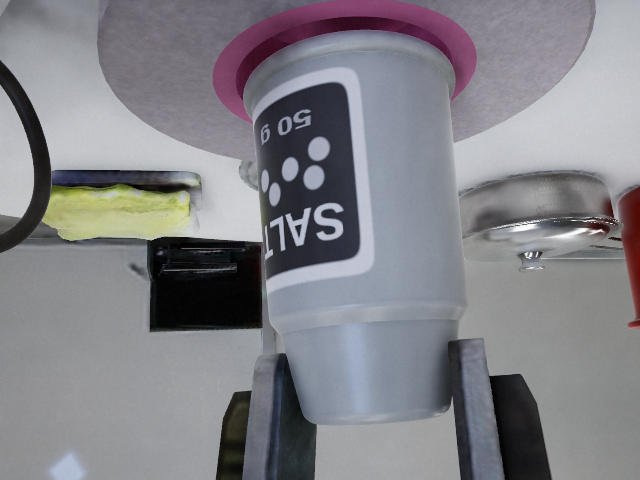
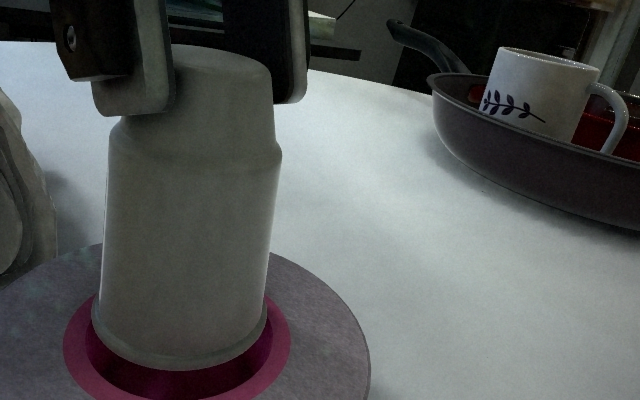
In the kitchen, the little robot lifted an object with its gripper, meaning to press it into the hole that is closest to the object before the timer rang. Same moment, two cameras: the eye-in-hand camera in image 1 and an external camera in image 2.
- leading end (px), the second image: (182, 313)
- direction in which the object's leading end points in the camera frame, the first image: [-0.07, -0.97, 0.24]
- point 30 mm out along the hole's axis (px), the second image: (192, 235)
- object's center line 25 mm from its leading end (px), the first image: (357, 194)
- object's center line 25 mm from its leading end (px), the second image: (190, 235)
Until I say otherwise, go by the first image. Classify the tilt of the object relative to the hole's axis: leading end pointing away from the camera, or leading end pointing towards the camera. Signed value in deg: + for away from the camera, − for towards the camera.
0
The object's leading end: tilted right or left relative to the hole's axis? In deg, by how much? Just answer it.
1 deg left
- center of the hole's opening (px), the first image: (343, 83)
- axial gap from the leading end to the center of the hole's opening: 3.0 mm
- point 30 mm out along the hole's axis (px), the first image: (353, 208)
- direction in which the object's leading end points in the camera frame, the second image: [-0.19, 0.89, 0.40]
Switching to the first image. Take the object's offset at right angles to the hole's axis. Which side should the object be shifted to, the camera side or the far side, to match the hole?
The far side, 3.4 mm.
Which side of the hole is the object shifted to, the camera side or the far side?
The camera side, 3.4 mm.
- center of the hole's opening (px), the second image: (184, 329)
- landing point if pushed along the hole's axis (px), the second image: (182, 321)
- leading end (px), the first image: (347, 87)
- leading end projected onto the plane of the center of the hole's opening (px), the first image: (346, 75)
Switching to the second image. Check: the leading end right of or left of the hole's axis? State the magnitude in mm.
0.7 mm left
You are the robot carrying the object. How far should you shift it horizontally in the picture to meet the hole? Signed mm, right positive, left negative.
+0.7 mm
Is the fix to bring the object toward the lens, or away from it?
Toward the lens, 3.4 mm.
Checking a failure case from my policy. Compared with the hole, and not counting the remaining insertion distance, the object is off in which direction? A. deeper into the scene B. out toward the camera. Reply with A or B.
A
